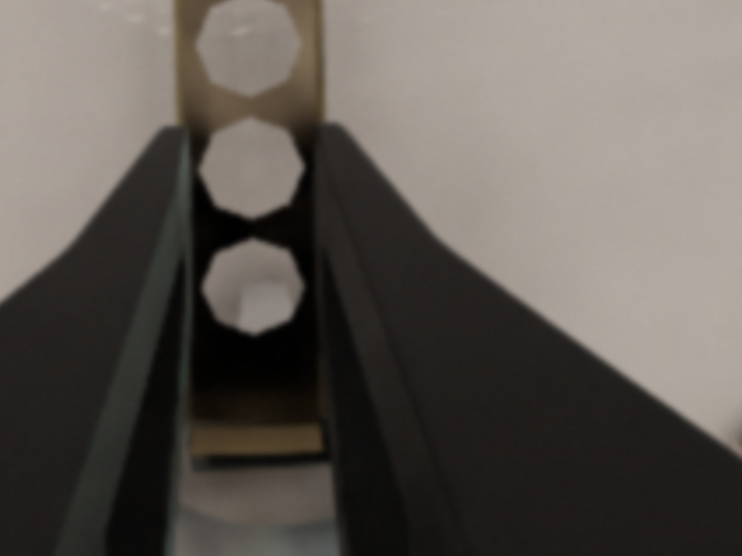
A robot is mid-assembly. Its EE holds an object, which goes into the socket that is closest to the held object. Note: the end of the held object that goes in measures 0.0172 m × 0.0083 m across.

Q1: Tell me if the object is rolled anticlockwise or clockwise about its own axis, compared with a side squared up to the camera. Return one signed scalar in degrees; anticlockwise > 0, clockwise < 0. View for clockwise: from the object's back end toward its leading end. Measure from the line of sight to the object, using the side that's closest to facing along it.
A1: 1

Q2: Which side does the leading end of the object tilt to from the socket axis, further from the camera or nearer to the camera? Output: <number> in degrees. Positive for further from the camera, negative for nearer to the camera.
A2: -7

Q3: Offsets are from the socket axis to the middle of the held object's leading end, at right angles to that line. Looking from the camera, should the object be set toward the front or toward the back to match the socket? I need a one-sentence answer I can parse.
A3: It should be set toward the back.

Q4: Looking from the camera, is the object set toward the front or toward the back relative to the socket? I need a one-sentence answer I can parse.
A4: It is set toward the front.
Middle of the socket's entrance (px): (279, 438)
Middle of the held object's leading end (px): (256, 438)
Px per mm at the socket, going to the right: 7.9
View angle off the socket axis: 55°
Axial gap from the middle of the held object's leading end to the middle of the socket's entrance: 3.1 mm
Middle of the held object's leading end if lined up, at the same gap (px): (279, 419)
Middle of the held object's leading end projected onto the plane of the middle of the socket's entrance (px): (256, 458)
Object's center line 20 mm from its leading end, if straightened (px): (251, 299)
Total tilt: 7°
